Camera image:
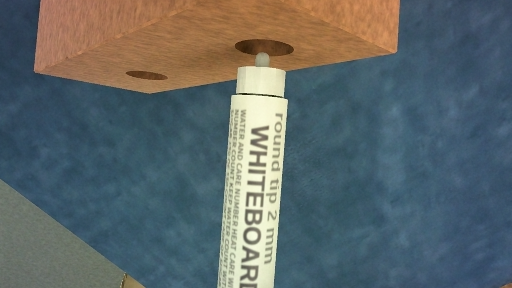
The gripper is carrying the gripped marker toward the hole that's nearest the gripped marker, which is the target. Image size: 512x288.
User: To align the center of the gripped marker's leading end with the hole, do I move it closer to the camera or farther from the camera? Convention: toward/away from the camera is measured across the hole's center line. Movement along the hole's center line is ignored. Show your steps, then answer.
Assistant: Leading end at (263, 52), hole at (264, 48)
Gap along the axis ≈ 1.9 mm
Pushed straight in, it lands at (263, 45)
Its miss has a component of 2.9 px closer to the camera
Scale that way ≈ 1.0 px/mm
Offset = 2.9 / 1.0 = 2.9 mm
So: Farther

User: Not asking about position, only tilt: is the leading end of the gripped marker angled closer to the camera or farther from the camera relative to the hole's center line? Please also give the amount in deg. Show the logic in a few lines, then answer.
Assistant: Leading end at (263, 52)
50 mm back along its center line: (250, 226)
If it were straight, that would be at (250, 229)
The difference has a component of 2.5 px farther from the camera
At about 0.56 px/mm, that's 2.5 / 0.56 = 4.5 mm
Its rear end leans asin(4.5 / 50) = 5° that way, so its leading end points closer to the camera
So: 5° closer

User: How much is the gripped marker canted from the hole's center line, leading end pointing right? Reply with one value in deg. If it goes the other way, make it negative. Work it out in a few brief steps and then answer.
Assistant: Leading end at (263, 52)
50 mm back along its center line: (250, 226)
If it were straight, that would be at (250, 229)
The difference has a component of 1.0 px left
At about 3.54 px/mm, that's 1.0 / 3.54 = 0.3 mm
Its rear end leans asin(0.3 / 50) = 0° that way
So: 0
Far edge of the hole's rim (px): (263, 56)
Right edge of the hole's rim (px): (293, 50)
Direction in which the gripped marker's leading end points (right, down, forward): [0.07, -1.00, -0.04]
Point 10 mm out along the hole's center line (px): (261, 82)
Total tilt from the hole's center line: 5°
